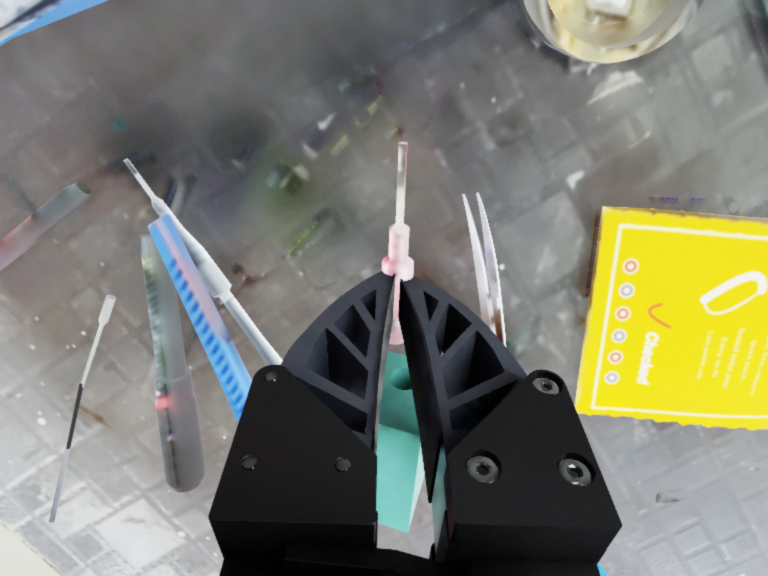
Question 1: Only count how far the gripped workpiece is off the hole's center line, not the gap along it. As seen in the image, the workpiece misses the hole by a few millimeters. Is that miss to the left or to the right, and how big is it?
To the left, 4.6 mm

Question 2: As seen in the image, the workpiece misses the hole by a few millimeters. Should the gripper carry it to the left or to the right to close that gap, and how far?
To the right, 4.6 mm

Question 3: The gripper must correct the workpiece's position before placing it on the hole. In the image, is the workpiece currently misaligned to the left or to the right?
To the left

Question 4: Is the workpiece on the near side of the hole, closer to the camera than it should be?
No

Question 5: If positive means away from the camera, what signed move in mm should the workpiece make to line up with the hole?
-3.0 mm
